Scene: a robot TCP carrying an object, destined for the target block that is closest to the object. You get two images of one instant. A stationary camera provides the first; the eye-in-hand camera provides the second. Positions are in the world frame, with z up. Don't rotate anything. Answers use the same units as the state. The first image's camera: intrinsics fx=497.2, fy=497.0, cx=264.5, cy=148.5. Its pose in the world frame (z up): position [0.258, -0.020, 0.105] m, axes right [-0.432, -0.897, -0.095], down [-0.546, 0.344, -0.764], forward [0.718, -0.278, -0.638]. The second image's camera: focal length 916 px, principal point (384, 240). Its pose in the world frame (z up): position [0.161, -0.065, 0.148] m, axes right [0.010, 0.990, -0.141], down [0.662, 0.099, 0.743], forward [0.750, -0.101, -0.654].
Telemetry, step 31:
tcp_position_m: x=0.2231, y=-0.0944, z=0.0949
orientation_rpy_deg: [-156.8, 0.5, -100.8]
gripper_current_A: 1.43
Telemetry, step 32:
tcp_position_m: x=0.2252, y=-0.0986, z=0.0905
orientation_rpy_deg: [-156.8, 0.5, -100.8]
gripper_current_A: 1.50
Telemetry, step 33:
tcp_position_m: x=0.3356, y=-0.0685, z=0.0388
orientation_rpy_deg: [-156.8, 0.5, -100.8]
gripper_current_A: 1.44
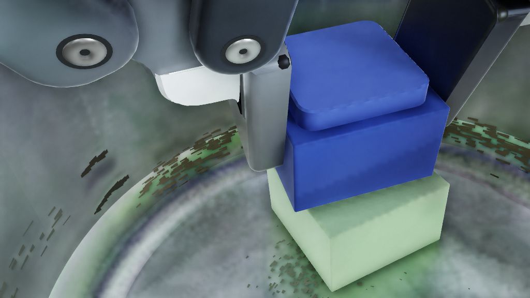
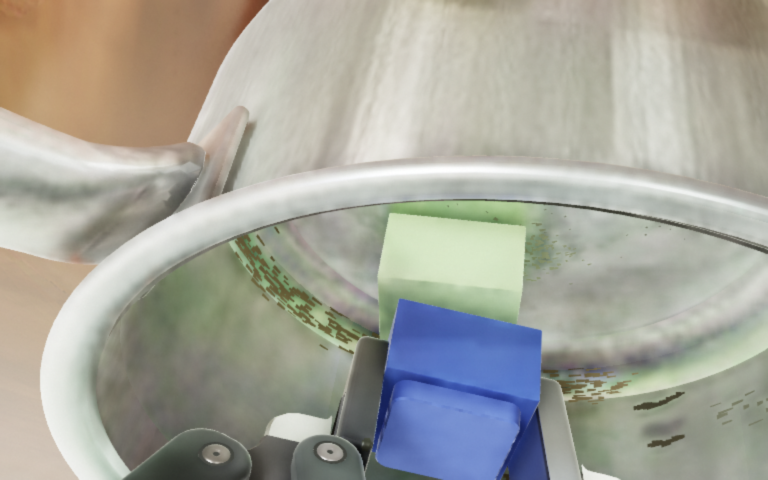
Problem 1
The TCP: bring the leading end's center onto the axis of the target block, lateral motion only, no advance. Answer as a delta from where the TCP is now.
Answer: x=-0.0026, y=-0.0027, z=0.0000
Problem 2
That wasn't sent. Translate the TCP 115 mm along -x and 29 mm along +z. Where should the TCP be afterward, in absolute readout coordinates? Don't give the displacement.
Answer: x=0.2206, y=-0.0685, z=0.0678
